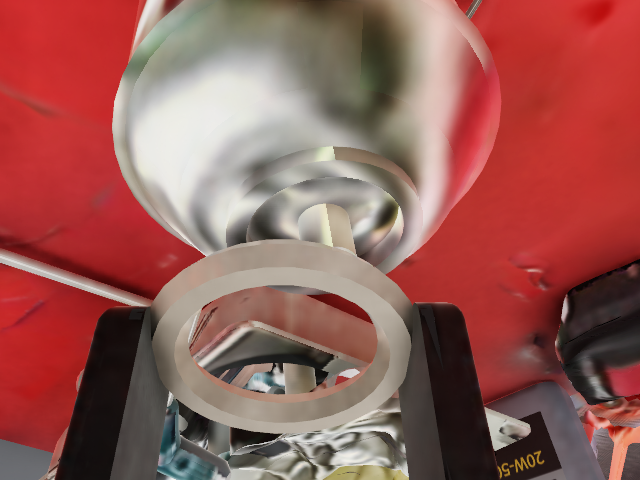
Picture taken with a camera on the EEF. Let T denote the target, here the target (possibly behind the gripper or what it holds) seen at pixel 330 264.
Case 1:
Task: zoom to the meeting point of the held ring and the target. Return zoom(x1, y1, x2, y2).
zoom(30, 120, 390, 480)
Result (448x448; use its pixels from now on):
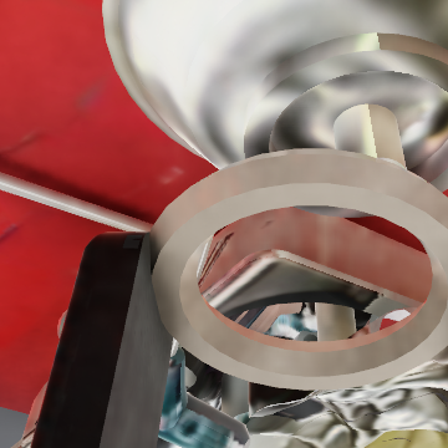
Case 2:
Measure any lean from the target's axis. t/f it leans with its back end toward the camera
true
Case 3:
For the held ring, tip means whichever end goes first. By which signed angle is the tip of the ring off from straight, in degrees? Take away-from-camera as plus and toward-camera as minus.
+9°
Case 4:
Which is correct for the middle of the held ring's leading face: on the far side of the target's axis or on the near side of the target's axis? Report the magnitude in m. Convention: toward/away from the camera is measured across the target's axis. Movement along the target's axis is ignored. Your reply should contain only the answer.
far side, 0.0111 m
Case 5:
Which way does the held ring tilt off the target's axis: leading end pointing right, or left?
right
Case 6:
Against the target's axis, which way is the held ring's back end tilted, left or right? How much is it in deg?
left, 5°
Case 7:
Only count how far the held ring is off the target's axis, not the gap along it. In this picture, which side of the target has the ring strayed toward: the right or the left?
It has strayed toward the left.
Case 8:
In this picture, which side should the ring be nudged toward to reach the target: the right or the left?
It should be nudged toward the right.
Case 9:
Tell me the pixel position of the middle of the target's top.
x=373, y=180
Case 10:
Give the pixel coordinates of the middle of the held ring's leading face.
x=316, y=265
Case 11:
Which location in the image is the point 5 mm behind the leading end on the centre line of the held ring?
x=315, y=297
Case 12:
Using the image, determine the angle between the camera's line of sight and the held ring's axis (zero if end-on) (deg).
49°
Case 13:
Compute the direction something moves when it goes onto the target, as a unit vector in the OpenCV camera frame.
[-0.11, -0.75, 0.66]
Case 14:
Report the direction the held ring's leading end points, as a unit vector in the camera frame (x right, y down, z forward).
[-0.02, -0.64, 0.77]
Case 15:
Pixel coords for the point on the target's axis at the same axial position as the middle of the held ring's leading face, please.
x=377, y=204
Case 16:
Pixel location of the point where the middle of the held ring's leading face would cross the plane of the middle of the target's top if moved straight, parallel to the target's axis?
x=313, y=242
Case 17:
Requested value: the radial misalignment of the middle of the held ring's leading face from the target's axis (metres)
0.0138 m
